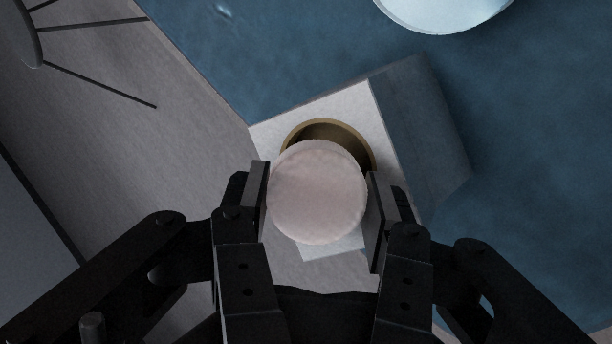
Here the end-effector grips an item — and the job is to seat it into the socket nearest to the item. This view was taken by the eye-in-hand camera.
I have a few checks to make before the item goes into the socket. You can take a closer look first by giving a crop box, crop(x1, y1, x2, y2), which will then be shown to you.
crop(230, 100, 420, 290)
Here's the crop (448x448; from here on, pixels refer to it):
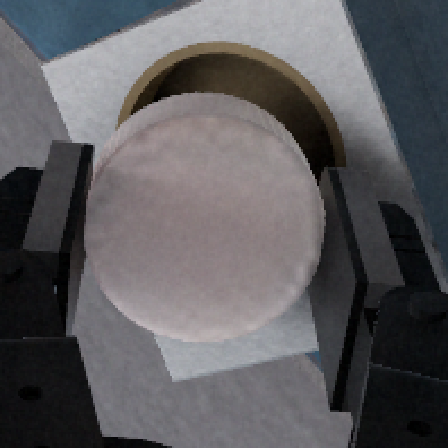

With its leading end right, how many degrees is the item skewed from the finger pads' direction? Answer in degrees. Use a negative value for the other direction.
0

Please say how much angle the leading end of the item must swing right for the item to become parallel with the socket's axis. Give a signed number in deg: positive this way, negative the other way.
23

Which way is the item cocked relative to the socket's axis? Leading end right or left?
Left

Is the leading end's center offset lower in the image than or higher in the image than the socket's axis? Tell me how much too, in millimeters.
Lower, 4.2 mm

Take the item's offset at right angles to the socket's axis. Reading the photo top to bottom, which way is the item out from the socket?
Toward the bottom
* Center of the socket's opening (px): x=225, y=163
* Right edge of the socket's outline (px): x=335, y=177
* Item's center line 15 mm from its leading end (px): x=204, y=229
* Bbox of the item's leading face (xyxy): [90, 91, 312, 304]
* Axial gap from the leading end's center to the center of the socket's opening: 9.2 mm
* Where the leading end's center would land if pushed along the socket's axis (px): x=219, y=185
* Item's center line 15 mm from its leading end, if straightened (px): x=167, y=230
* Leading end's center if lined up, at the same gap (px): x=207, y=178
